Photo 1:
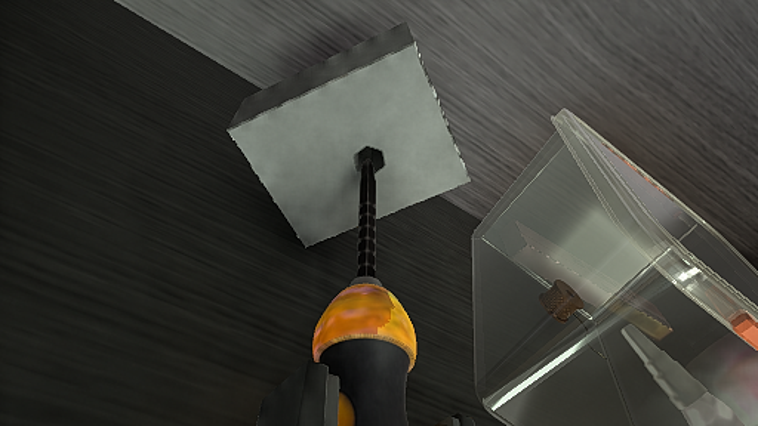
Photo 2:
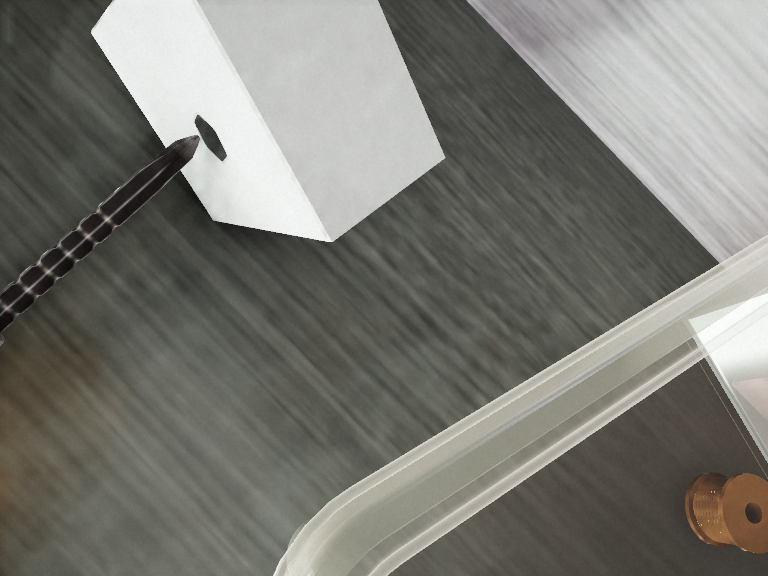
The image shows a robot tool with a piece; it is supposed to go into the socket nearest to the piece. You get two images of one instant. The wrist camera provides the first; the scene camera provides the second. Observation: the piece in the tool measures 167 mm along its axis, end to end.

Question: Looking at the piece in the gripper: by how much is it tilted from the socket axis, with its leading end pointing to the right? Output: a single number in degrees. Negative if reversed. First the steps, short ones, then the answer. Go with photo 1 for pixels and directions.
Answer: Leading end at (368, 159)
50 mm back along its center line: (366, 267)
If it were straight, that would be at (370, 238)
The difference has a component of 5.3 px to the left
At about 3.53 px/mm, that's 5.3 / 3.53 = 1.5 mm
Its back end leans asin(1.5 / 50) = 2° that way, so its leading end points to the right
Answer: 2

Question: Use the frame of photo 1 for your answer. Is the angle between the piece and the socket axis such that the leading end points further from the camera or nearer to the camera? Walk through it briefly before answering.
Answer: If it were straight, the piece would be seen about 26° from end-on
It's seen about 39° from end-on
Its back end leans 39 - 26 = 13° further from the camera, so its leading end points nearer to the camera
Answer: Nearer
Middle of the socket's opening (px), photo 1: (369, 160)
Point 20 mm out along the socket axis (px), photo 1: (370, 187)
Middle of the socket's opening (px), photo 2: (210, 138)
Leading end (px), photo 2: (198, 136)
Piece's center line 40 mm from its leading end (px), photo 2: (52, 266)
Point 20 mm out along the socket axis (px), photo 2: (129, 186)
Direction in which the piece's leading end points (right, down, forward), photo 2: [0.68, -0.71, 0.19]
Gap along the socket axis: 2.1 mm
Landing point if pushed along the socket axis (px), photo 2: (206, 131)
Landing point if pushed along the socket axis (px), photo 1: (368, 156)

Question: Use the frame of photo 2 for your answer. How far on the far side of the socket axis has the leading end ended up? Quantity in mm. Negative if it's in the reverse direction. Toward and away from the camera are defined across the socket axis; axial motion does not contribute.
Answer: -0.4

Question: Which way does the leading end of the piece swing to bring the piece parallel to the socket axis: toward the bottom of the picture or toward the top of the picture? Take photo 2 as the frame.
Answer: Down

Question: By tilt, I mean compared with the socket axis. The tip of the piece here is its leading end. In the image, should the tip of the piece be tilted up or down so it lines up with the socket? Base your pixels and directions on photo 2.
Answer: down
